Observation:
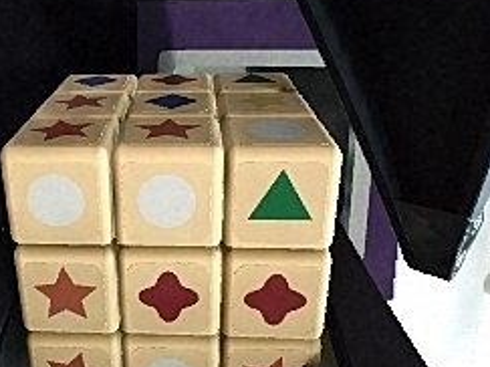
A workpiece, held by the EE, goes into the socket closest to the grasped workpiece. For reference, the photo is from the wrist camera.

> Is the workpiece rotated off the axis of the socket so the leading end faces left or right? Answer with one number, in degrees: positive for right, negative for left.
-12
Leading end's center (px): [175, 173]
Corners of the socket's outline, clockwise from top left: [172, 65], [361, 66], [347, 249], [172, 232]
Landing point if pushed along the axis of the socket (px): [202, 146]
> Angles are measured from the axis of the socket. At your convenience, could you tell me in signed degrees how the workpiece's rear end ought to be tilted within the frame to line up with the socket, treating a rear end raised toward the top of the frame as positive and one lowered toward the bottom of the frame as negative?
+9°
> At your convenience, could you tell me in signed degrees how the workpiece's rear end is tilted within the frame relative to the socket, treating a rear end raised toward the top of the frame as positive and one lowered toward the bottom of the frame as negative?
-9°
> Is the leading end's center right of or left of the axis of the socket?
Left
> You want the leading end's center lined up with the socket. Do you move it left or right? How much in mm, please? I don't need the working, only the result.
Right, 19 mm
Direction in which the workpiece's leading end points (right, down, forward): [0.09, -0.38, 0.92]
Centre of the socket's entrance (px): [259, 156]
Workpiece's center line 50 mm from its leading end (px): [169, 273]
